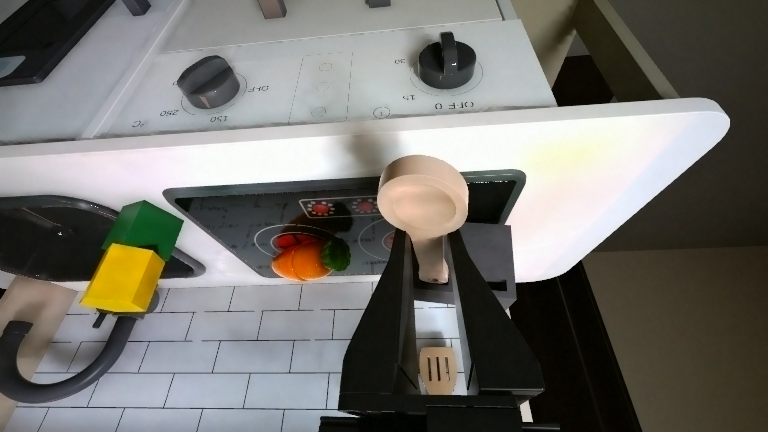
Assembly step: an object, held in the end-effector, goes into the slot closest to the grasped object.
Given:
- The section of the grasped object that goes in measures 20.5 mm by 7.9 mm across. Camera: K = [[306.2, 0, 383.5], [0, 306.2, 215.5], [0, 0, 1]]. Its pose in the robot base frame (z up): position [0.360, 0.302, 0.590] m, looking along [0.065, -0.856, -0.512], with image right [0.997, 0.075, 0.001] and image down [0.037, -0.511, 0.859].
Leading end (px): [434, 278]
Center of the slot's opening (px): [434, 278]
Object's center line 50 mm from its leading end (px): [431, 257]
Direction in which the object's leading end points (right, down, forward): [0.18, 0.43, 0.89]
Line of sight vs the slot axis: 20°
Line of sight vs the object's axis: 14°
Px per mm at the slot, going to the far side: 1.3
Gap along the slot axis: 0.9 mm
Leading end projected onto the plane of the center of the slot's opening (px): [434, 278]
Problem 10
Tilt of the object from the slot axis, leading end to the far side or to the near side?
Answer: Far side
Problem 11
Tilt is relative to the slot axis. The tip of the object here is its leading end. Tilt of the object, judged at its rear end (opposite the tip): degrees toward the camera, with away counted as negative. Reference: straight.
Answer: 6°
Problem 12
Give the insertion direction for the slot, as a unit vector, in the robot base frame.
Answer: [0.17, -0.99, 0.00]
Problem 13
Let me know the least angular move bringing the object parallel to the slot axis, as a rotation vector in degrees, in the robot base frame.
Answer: [-5, -1, -5]
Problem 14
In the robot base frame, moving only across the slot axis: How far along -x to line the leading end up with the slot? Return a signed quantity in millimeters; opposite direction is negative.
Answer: 0.0
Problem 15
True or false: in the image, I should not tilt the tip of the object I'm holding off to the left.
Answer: False
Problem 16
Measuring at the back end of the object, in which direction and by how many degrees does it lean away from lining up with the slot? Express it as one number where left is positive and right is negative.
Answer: +4°
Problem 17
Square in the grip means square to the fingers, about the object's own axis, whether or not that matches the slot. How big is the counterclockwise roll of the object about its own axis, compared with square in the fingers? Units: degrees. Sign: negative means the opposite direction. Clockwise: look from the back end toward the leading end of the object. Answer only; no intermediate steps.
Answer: -9
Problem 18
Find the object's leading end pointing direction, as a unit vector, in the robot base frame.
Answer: [0.25, -0.96, -0.09]
